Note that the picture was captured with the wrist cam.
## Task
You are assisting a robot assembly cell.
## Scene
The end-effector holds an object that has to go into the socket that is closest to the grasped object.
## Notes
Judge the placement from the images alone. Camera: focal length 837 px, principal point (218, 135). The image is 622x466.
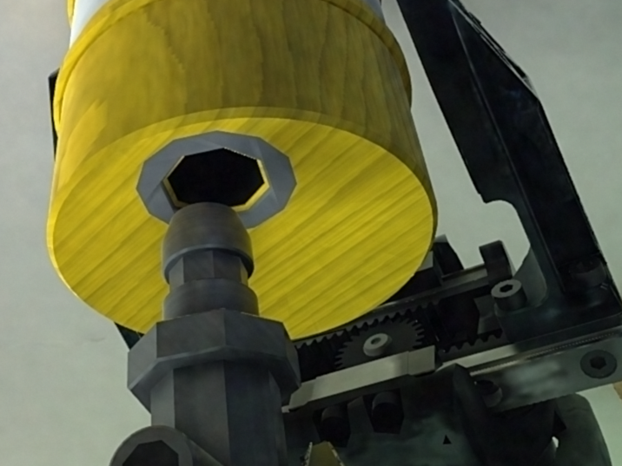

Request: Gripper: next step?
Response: Tilt the object's tail end 2° closer to the camera, pivoting on its leading end. Shift the object 1.8 mm right. Then push it straight in.
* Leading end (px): (205, 221)
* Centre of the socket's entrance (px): (216, 185)
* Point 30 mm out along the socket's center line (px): (228, 383)
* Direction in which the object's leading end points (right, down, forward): [-0.06, -0.75, 0.66]
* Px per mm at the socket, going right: 7.1
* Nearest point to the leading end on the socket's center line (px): (218, 221)
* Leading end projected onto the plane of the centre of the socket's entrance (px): (203, 186)
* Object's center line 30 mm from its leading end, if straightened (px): (215, 436)
